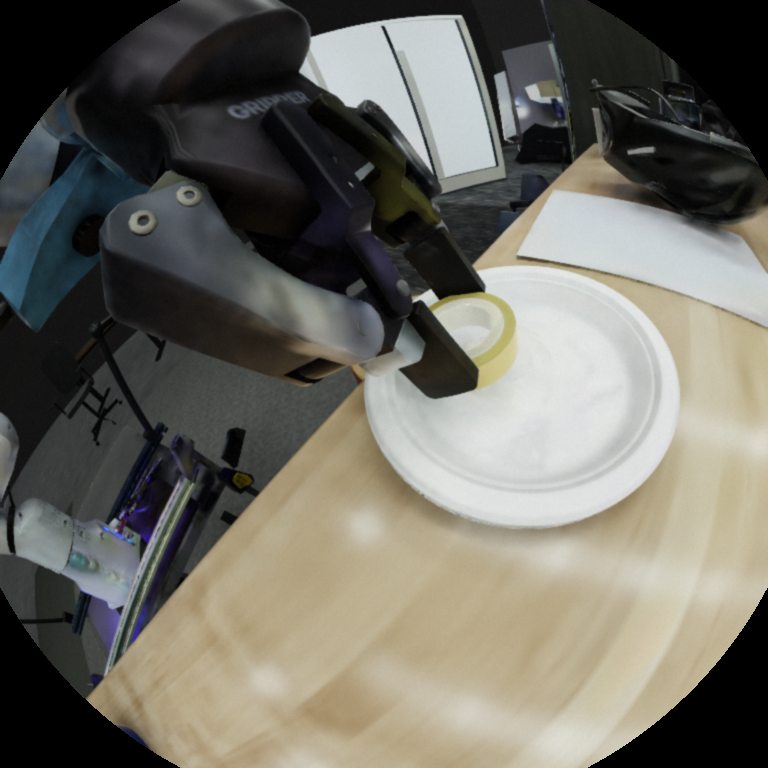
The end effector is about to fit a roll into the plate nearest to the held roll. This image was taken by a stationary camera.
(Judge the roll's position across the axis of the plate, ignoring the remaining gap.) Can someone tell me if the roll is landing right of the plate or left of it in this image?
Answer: It's landing left of it.

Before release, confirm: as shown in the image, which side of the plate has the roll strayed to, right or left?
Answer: Left

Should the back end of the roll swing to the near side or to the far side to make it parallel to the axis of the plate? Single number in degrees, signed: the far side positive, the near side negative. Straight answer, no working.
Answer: 3

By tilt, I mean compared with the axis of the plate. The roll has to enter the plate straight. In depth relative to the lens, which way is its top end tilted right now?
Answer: Toward the lens

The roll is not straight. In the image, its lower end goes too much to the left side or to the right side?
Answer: right

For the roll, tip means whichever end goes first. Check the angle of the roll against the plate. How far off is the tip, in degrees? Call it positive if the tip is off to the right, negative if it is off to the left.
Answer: +7°

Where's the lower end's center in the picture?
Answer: (466, 348)

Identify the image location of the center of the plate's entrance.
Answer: (525, 350)

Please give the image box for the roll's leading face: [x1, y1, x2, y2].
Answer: [417, 312, 519, 392]

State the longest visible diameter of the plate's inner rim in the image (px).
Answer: 273 px

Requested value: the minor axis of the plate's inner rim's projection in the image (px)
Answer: 217 px

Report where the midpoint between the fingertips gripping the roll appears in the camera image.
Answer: (463, 341)

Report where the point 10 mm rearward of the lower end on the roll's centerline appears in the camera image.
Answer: (460, 331)

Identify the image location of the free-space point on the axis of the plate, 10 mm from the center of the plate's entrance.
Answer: (526, 333)

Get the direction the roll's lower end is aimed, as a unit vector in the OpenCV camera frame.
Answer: [0.43, 0.58, 0.70]

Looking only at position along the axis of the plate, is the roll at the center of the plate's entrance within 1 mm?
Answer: no

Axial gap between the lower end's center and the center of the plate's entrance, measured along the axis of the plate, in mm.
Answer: 8.3 mm

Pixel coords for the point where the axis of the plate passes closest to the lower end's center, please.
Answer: (525, 336)

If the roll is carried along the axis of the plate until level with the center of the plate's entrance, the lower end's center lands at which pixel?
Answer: (468, 361)

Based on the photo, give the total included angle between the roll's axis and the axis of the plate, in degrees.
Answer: 8 degrees
